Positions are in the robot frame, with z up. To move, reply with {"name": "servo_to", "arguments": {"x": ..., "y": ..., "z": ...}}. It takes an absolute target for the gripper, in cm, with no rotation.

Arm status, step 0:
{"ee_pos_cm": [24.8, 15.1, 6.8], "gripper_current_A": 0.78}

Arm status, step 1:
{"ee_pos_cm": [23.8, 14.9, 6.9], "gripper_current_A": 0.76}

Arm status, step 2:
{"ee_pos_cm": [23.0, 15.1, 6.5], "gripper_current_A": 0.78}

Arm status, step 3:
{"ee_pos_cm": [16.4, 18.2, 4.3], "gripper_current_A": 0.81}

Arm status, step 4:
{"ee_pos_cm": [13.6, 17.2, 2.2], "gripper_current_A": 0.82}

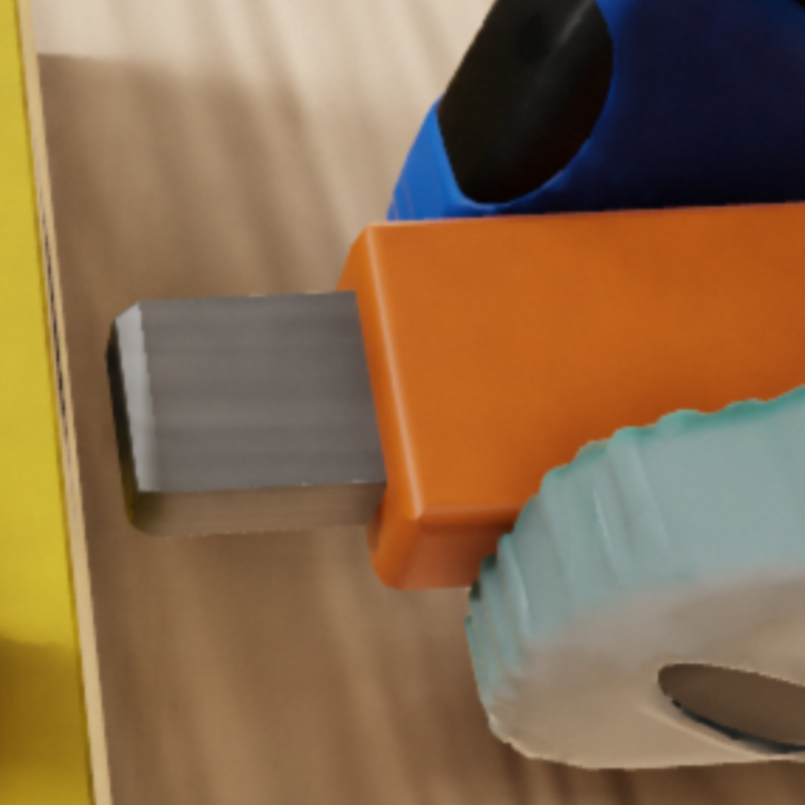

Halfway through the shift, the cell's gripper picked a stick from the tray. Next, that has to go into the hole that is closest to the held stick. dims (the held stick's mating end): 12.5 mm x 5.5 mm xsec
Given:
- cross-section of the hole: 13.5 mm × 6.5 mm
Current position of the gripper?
[13.6, 17.2, 2.2]
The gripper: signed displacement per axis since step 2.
[-9.4, 2.1, -4.3]
